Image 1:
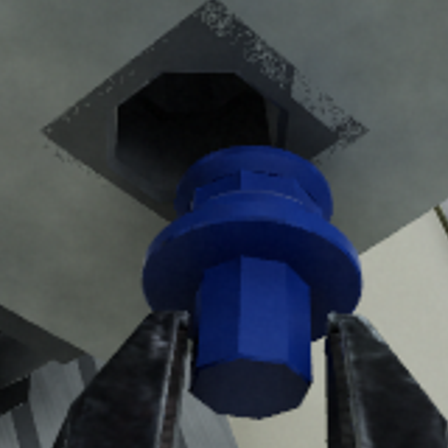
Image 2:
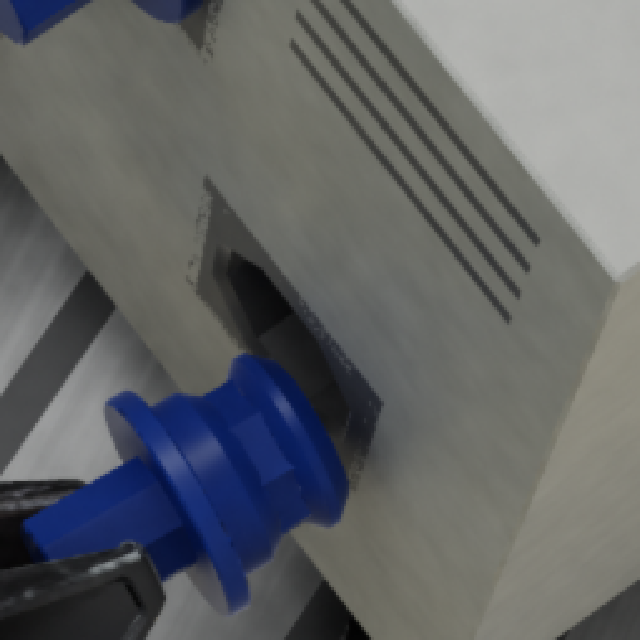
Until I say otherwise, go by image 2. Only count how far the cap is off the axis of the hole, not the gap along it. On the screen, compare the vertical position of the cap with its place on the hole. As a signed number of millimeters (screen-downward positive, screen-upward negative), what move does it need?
-8.0 mm
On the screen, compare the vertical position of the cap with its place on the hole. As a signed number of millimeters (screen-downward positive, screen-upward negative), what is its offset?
+8.0 mm
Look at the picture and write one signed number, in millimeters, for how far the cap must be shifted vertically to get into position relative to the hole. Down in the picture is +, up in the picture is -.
-8.0 mm
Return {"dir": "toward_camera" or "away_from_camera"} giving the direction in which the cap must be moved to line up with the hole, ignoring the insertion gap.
{"dir": "away_from_camera"}
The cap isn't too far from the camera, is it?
No, it isn't.
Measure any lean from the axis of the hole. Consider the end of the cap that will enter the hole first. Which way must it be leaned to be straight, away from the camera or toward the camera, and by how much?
Away from the camera, 5.0°
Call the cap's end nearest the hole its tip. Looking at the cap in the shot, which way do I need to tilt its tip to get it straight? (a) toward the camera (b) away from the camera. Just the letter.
b
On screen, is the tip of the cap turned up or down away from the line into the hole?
down
